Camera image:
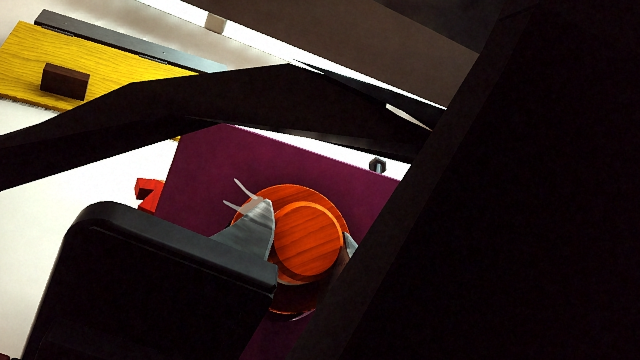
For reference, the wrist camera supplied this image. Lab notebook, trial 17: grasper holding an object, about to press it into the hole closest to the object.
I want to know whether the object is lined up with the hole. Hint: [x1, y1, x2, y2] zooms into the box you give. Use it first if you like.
[170, 120, 410, 360]
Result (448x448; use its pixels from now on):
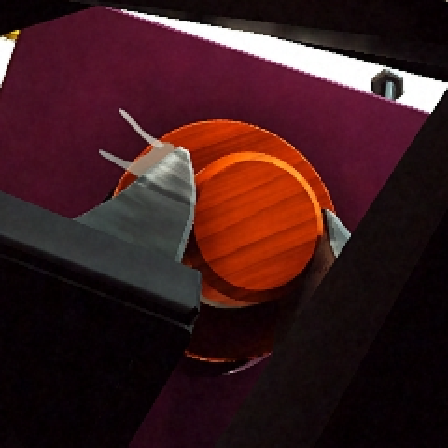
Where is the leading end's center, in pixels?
(222, 239)
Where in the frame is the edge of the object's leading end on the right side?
(332, 246)
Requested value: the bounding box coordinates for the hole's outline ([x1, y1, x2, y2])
[87, 147, 312, 376]
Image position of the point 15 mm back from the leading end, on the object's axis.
(254, 225)
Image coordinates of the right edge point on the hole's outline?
(312, 263)
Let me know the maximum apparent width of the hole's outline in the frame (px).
231 px
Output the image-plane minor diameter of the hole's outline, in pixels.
223 px
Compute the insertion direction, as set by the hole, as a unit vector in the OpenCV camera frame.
[-0.29, 0.28, 0.92]
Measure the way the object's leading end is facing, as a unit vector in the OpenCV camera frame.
[-0.34, 0.25, 0.91]
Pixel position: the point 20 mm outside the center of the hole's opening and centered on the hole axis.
(234, 237)
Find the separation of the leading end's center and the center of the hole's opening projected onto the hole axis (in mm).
10 mm
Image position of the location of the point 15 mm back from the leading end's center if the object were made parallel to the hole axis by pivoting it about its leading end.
(248, 221)
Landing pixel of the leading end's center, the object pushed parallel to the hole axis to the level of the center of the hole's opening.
(208, 250)
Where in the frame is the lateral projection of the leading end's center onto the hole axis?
(218, 248)
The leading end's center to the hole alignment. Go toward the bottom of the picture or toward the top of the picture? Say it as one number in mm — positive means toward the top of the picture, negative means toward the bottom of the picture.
-1
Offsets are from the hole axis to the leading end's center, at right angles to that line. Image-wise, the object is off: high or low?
High
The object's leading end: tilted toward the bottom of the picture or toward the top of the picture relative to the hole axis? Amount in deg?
Up, 1.8 degrees
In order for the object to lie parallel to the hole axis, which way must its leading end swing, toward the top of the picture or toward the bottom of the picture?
Down
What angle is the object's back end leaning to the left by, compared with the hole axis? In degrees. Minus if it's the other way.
-3.5
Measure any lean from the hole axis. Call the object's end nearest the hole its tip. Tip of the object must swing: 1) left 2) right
2
